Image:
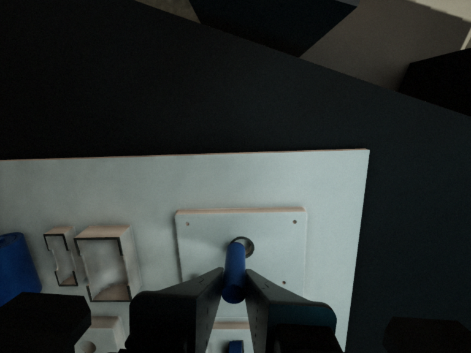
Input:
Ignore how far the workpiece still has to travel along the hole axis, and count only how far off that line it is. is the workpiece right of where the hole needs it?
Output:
no
